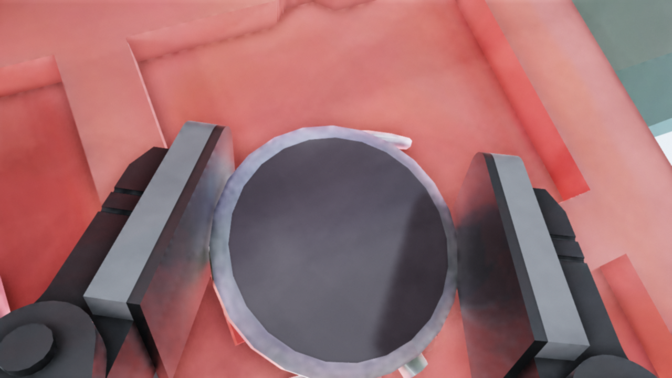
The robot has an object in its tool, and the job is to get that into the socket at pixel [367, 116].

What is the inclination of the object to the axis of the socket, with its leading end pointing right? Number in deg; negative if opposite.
-6.8

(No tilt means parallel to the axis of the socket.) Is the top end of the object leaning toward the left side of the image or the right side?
Right side

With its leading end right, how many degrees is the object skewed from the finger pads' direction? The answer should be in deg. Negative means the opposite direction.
-12.7

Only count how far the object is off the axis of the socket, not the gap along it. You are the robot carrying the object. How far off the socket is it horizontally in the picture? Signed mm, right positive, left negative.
-10.1 mm

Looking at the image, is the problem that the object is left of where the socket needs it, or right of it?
It's left of it.

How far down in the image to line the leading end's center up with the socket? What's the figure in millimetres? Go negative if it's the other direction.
-33.9

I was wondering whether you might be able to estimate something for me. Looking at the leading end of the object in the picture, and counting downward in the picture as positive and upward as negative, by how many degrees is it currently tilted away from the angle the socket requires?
+3.3°

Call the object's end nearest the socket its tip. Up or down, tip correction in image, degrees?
Up 3.3°

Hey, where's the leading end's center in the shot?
(329, 253)

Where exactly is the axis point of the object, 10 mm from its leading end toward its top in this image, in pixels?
(344, 241)

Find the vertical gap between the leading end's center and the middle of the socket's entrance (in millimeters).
7.7 mm

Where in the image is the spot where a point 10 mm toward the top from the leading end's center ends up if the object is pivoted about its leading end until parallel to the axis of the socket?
(338, 244)

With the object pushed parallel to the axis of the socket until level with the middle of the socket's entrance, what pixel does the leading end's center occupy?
(324, 258)
